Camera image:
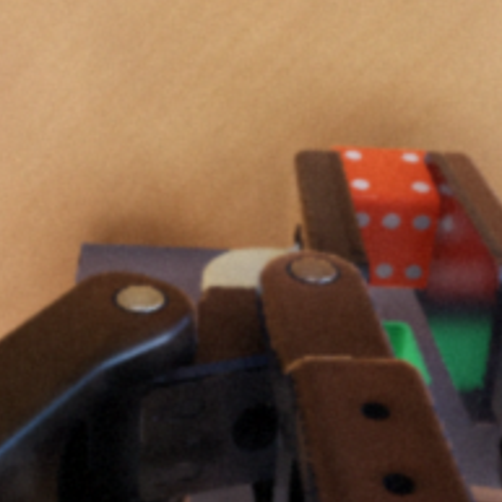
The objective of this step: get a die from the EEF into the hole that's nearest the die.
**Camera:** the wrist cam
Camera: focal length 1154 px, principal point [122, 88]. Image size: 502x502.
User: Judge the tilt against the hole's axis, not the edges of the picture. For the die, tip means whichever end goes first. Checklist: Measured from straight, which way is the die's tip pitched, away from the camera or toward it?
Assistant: The tip is pitched 7° away from the camera.
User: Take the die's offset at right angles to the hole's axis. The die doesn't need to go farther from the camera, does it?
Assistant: No, it doesn't.
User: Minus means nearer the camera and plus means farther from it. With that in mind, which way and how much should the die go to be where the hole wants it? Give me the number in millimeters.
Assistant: -5 mm
